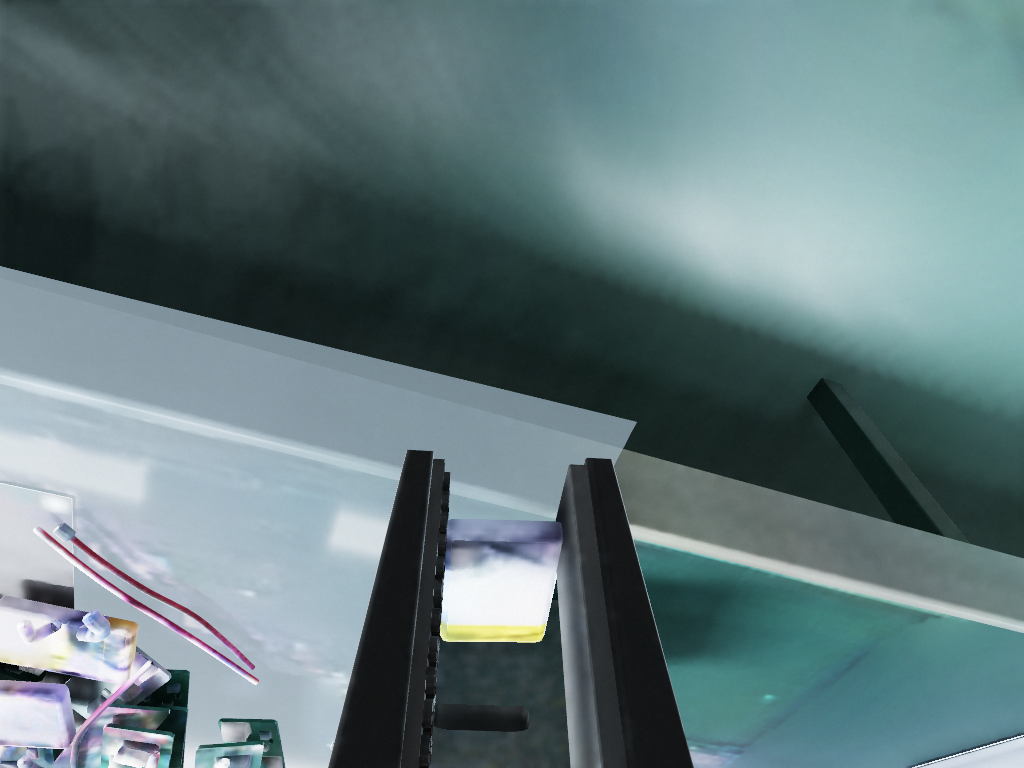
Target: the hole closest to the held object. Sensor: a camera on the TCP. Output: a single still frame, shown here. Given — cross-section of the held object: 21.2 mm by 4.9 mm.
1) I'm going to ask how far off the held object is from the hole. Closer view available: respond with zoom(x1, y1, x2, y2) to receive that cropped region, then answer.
zoom(280, 408, 640, 768)
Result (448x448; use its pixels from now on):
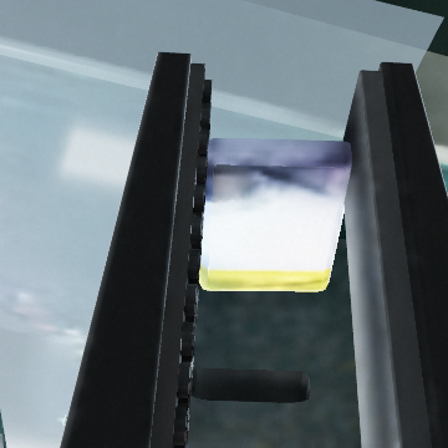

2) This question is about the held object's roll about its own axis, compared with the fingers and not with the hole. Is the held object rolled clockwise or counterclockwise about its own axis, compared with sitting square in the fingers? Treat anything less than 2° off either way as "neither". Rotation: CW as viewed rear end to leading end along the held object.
neither

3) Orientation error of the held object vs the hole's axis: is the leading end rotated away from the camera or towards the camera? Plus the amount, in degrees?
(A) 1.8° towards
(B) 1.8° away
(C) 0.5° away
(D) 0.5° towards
B

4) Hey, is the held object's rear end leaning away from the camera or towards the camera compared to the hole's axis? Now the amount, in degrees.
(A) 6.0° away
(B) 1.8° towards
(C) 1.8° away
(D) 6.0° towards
B

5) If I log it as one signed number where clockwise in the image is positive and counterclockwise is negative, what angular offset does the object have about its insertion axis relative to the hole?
-1.7°

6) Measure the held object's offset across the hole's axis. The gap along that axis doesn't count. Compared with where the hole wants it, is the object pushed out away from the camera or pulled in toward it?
Pushed out

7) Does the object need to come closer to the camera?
Yes.
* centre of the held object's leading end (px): (263, 281)
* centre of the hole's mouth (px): (250, 385)
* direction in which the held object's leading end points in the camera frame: [-0.09, 0.81, 0.58]

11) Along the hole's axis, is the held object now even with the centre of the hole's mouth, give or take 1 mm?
no
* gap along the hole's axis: 26.1 mm
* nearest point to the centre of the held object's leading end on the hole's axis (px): (262, 300)
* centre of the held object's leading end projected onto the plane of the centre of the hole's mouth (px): (251, 366)
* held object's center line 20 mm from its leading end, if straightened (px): (274, 202)
